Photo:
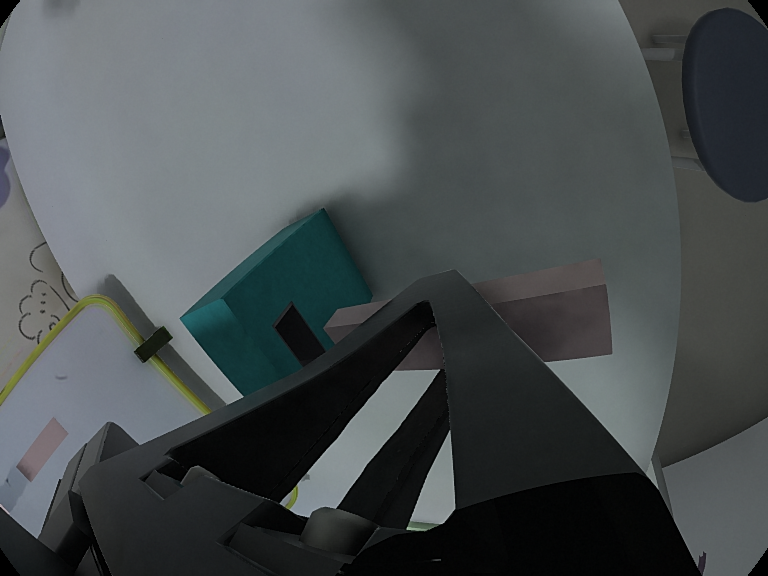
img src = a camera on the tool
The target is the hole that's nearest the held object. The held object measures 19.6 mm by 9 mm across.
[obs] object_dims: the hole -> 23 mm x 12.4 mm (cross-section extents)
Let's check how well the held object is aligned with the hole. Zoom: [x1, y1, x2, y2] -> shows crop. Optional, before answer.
[150, 60, 590, 500]
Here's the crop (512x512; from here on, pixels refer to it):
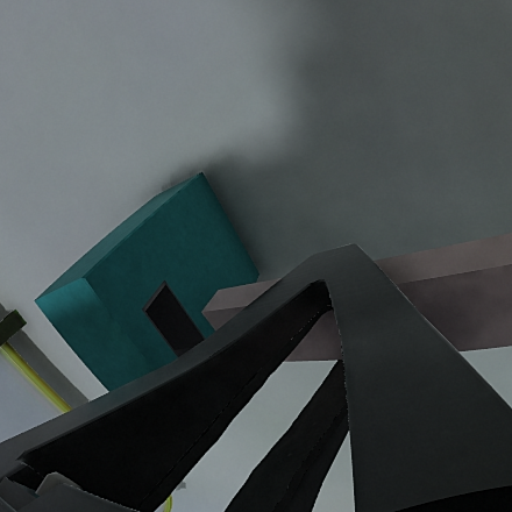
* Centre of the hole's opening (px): [178, 329]
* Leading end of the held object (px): [229, 326]
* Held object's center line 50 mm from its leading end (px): [405, 307]
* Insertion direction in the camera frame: [-0.87, 0.27, 0.41]
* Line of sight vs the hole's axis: 49°
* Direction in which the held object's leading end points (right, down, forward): [-0.78, 0.17, 0.61]
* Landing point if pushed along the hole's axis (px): [195, 334]
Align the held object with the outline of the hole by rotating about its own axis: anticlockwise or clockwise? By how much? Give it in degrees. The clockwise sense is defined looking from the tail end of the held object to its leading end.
Clockwise, 2°
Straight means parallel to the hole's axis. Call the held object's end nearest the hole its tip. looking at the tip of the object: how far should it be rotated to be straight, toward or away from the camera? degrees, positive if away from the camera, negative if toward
-13°
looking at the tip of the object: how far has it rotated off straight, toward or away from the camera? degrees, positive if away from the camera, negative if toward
+13°
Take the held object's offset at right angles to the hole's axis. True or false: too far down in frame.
True
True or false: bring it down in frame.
False
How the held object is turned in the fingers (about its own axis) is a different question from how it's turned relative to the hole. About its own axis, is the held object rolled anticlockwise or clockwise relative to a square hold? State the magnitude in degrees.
Anticlockwise, 1°
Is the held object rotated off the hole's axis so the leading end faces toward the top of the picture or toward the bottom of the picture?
Up
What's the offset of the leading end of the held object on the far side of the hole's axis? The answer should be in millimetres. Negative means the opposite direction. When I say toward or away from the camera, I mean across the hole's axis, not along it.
7
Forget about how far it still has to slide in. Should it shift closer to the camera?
Yes
